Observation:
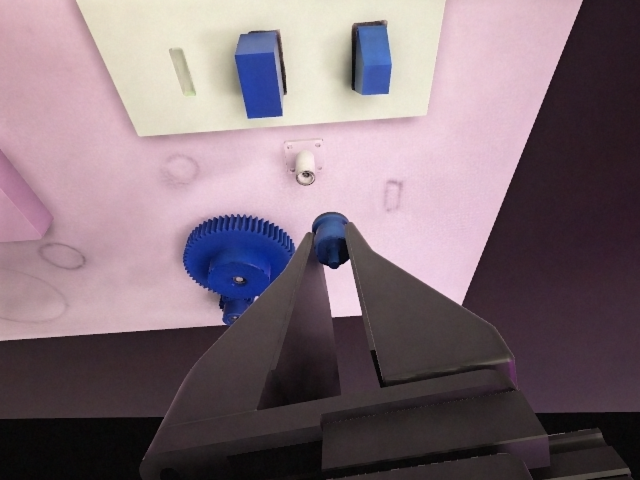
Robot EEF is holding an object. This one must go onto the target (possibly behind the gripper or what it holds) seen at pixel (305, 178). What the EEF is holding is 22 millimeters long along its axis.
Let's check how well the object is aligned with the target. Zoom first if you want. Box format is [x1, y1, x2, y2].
[220, 160, 380, 320]
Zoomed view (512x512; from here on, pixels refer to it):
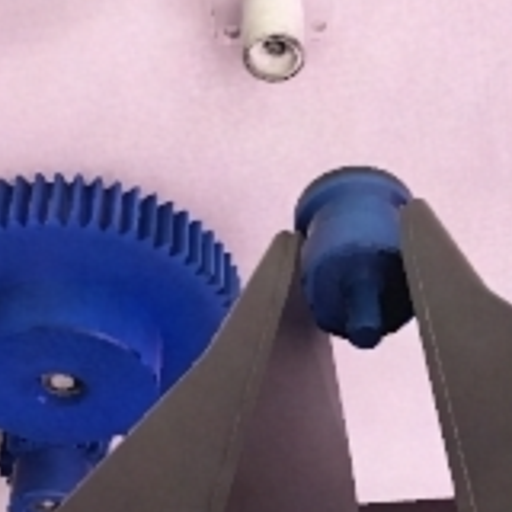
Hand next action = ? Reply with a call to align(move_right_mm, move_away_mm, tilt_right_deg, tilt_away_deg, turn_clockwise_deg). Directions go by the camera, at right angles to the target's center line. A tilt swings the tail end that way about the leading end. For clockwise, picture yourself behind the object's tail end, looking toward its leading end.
align(-8.8, 0.7, 1, 11, 0)
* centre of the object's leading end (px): x=355, y=216
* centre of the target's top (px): x=273, y=59
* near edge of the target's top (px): x=271, y=32
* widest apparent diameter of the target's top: 64 px
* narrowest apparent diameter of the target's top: 51 px
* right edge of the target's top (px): x=306, y=57
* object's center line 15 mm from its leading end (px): x=362, y=295
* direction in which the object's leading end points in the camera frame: [-0.02, -0.58, 0.81]
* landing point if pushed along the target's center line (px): x=339, y=50
